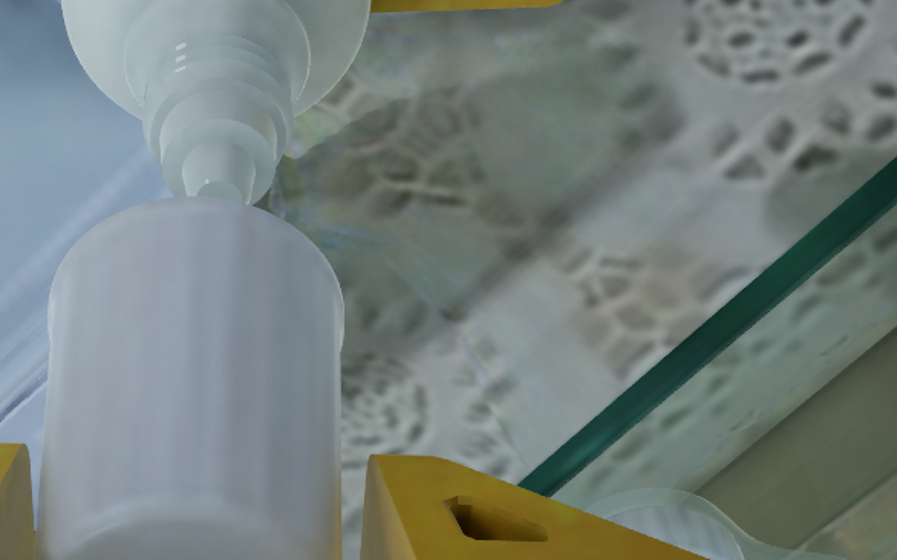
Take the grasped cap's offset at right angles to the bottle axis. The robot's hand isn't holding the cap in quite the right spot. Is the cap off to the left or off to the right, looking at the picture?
It's off to the left.

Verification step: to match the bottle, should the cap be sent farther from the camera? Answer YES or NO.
YES
